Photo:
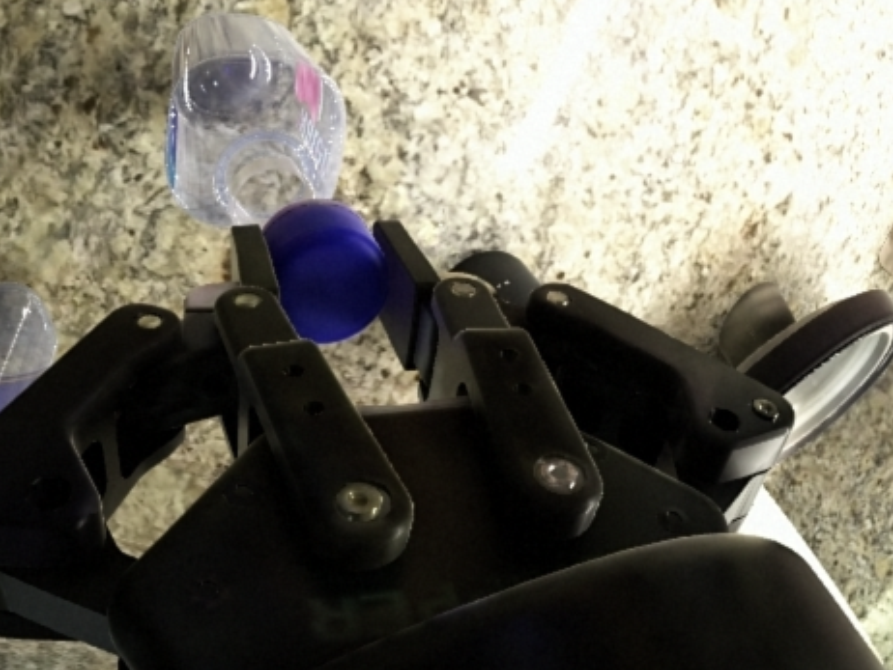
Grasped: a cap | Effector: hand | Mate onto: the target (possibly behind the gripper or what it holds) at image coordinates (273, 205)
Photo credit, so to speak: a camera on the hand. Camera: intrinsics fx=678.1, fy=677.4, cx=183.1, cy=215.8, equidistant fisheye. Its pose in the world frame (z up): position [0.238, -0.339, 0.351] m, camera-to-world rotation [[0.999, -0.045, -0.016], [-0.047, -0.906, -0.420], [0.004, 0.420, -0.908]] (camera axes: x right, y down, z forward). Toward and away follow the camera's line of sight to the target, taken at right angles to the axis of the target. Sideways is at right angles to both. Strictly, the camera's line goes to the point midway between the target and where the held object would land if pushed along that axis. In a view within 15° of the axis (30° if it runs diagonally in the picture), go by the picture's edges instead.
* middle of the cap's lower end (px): [313, 254]
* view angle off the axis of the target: 25°
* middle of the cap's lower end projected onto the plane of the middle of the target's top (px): [299, 216]
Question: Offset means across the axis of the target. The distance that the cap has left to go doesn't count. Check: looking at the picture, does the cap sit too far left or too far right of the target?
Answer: Too far right
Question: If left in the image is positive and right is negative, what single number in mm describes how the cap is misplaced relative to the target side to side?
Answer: -6 mm
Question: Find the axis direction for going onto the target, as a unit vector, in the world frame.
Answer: [0.00, 0.00, -1.00]
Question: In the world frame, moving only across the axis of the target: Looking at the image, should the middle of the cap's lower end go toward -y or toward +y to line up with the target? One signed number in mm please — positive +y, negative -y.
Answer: +4
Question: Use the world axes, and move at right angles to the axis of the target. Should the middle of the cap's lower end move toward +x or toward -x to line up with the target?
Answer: -x
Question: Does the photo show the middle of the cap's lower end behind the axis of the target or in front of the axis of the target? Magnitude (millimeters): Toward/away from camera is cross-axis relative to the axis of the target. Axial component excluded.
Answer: behind, 6 mm
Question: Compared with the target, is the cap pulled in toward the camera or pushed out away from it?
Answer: Pushed out
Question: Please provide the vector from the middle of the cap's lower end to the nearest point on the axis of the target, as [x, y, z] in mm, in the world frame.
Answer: [-7.6, 3.8, 0.0]
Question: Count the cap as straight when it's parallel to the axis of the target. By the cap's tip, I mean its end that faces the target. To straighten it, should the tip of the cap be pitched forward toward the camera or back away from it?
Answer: The tip should be pitched forward toward the camera.
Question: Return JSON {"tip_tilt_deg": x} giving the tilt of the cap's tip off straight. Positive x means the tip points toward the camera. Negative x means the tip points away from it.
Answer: {"tip_tilt_deg": -4}
